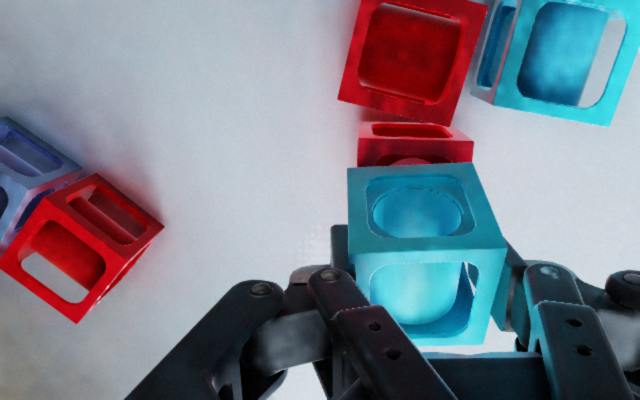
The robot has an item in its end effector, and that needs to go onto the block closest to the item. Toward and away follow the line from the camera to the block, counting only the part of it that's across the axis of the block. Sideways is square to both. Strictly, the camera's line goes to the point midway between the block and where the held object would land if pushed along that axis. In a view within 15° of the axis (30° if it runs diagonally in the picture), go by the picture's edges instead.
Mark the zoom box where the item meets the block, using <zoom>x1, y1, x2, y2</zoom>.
<zoom>270, 110, 560, 400</zoom>
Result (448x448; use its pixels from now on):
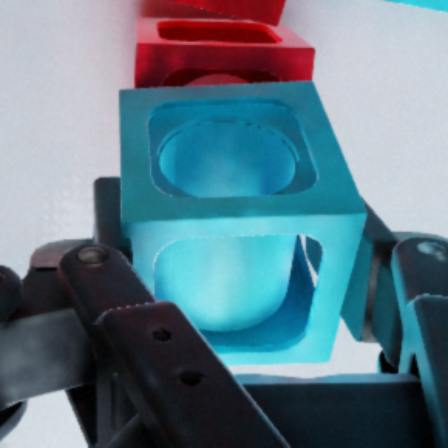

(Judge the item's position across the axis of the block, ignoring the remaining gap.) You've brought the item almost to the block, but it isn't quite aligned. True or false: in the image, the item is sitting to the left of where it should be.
True

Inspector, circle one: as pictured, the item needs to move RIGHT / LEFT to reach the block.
Right

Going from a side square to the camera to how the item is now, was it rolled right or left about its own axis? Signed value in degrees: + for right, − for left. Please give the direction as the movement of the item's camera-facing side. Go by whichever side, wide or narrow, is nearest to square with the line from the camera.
13

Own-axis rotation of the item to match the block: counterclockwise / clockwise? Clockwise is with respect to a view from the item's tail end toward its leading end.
Clockwise

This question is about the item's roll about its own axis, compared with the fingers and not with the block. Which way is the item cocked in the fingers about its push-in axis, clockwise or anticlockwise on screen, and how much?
anticlockwise, 2°

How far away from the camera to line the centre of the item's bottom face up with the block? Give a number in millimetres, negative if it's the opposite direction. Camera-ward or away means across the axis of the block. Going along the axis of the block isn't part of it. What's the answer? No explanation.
-3

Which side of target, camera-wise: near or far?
Far.

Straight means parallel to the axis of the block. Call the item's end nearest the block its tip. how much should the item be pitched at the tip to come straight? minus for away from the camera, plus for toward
-19°

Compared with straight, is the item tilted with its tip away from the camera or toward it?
It's tilted with its tip toward the camera.

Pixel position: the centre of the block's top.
[220, 130]

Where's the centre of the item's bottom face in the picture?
[210, 159]

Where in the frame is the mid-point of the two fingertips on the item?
[213, 208]

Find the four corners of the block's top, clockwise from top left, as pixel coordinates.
[135, 43], [317, 45], [300, 212], [132, 208]

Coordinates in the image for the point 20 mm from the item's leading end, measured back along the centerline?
[222, 214]

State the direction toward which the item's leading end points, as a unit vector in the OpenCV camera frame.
[0.00, -0.60, 0.80]

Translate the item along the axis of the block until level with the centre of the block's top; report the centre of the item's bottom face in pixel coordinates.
[205, 145]

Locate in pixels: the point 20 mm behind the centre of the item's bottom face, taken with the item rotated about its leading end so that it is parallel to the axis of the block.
[219, 189]

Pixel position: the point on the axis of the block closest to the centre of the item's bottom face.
[225, 143]
